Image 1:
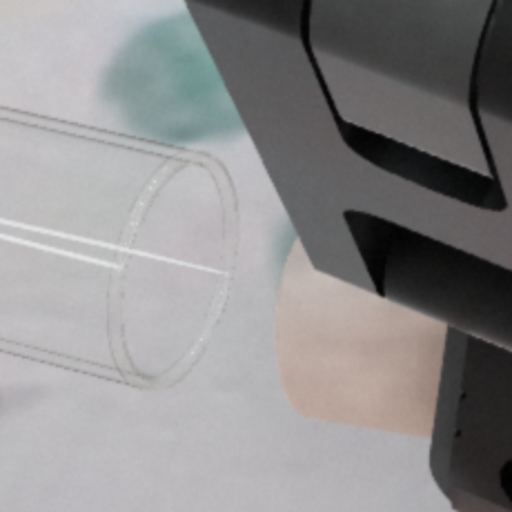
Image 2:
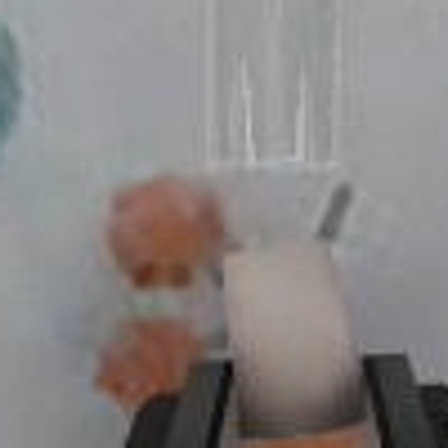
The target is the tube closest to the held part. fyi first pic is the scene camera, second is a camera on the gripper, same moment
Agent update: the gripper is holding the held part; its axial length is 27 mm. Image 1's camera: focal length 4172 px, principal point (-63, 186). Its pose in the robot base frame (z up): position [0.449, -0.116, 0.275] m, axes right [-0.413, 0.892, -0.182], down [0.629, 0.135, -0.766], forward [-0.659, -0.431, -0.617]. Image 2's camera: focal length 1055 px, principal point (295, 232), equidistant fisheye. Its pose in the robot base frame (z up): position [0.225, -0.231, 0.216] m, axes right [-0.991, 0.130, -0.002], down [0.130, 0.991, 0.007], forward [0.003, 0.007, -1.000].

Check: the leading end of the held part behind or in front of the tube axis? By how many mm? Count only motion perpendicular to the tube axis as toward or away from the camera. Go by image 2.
Behind, 1.2 mm
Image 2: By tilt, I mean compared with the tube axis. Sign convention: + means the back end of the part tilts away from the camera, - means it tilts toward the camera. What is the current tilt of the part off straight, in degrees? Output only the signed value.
-4
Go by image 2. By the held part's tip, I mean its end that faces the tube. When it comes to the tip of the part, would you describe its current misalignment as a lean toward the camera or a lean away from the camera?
Away
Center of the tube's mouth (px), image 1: (180, 272)
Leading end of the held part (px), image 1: (312, 317)
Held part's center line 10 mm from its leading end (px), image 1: (432, 326)
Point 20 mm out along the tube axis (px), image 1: (406, 328)
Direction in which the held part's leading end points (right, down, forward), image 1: [-0.89, -0.06, 0.46]
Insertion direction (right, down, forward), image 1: [-0.84, -0.20, 0.50]
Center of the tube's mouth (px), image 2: (274, 167)
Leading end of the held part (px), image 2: (274, 247)
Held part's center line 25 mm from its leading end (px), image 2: (302, 416)
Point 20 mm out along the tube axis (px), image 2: (276, 305)
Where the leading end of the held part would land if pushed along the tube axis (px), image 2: (273, 168)
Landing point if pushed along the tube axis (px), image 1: (181, 285)
